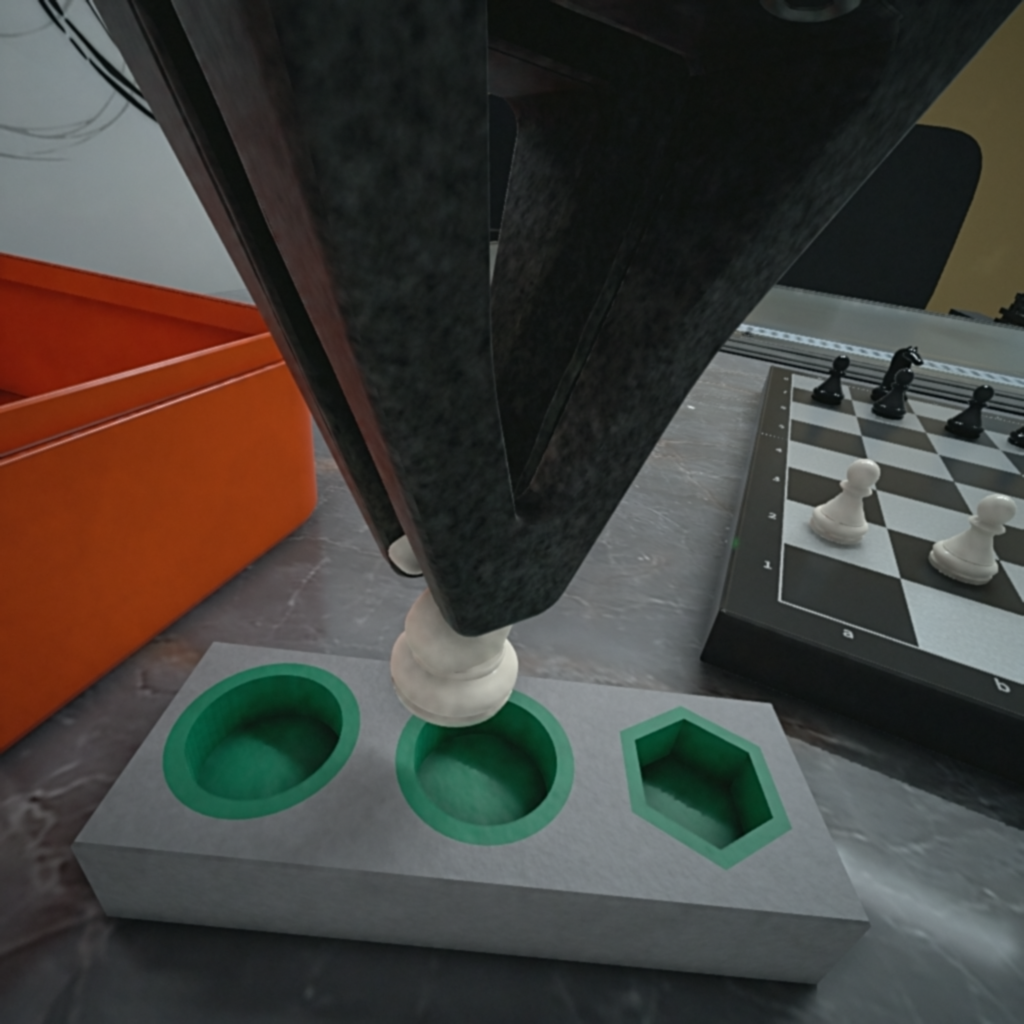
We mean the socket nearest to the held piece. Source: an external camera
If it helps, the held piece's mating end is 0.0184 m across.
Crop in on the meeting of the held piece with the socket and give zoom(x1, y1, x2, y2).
zoom(230, 540, 650, 960)
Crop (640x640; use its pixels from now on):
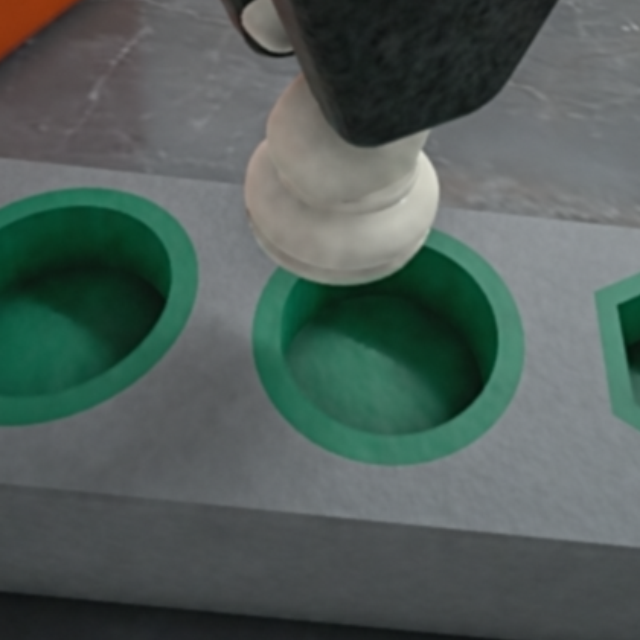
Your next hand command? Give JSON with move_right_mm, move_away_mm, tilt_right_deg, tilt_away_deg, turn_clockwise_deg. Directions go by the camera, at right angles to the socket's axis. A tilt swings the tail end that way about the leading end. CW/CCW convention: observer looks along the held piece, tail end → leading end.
{"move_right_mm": 6.6, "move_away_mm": 0.4, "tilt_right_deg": -3, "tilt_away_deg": -3, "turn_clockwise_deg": 0}
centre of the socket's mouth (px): (390, 326)
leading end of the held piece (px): (338, 215)
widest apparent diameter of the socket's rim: 220 px
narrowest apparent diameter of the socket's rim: 195 px
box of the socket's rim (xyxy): [280, 238, 498, 435]
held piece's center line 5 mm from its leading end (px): (344, 177)
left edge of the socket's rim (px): (281, 314)
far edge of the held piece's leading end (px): (348, 154)
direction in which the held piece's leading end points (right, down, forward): [-0.17, 0.87, 0.47]
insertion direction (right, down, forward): [-0.12, 0.85, 0.51]
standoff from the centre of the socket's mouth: 16.6 mm
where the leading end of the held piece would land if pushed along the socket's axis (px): (328, 323)
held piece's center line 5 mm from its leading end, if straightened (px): (341, 179)
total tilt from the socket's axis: 4°
